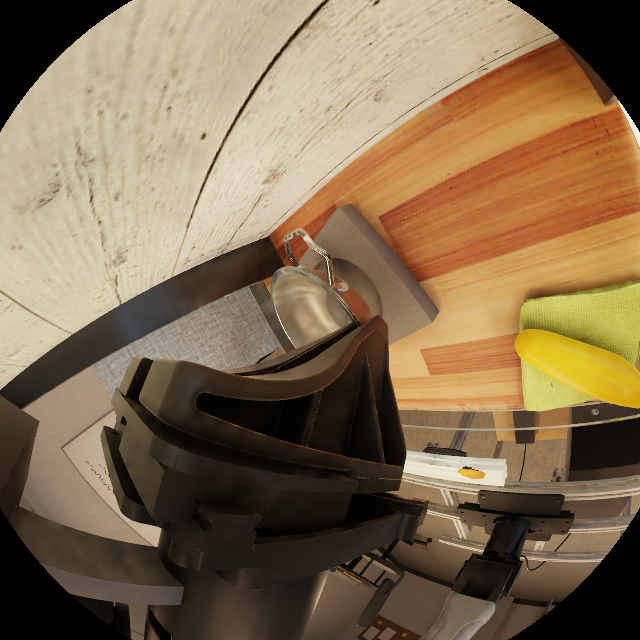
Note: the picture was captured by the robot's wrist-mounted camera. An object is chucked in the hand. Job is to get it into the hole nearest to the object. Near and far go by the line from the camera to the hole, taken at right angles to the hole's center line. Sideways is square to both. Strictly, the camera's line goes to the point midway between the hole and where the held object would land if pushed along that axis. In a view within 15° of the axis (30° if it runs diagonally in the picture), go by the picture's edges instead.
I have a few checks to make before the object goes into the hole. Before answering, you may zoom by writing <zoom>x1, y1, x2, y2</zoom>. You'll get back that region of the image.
<zoom>300, 160, 520, 380</zoom>
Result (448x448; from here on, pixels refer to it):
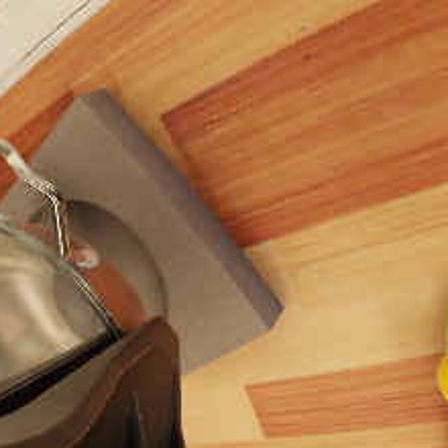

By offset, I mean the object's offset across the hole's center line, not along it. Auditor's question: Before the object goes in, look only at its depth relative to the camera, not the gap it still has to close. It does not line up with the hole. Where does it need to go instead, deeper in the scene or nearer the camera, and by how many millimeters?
Deeper in the scene, 28.7 mm

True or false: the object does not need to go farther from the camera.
False

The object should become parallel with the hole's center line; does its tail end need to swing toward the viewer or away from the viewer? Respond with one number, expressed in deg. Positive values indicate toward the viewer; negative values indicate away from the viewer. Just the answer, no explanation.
9.6

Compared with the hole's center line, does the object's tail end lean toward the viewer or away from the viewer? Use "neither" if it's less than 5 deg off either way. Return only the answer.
away

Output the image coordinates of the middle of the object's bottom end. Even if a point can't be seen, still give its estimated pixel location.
(92, 310)

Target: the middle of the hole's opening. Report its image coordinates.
(86, 287)

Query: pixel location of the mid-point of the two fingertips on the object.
(151, 327)

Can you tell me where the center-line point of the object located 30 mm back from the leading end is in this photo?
(30, 358)

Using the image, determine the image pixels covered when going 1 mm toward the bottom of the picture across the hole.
2.3

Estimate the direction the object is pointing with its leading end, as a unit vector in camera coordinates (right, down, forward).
[0.71, -0.53, 0.47]

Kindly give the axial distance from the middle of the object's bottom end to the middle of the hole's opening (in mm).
32.5 mm

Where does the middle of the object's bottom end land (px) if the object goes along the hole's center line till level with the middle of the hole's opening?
(139, 272)
